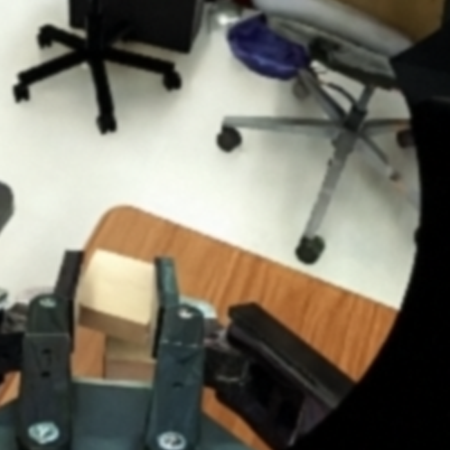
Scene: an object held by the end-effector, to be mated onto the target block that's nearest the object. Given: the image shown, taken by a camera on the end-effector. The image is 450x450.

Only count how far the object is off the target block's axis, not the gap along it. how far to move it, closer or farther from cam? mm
closer, 2.8 mm
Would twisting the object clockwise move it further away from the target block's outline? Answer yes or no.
Yes
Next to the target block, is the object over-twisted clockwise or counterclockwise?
clockwise
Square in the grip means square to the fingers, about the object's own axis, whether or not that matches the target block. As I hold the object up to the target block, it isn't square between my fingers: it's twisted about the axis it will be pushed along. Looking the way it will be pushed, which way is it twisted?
Clockwise
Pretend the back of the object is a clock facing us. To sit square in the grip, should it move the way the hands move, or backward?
It should move backward, 15°.
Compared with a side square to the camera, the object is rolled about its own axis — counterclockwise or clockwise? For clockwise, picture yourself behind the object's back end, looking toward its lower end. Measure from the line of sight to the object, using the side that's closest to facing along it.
Clockwise
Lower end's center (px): (118, 306)
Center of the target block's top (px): (142, 327)
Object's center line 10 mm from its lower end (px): (120, 291)
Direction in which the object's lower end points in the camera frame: [-0.03, 0.73, 0.68]
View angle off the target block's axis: 25°
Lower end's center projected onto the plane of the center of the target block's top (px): (117, 316)
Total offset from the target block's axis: 0.0112 m
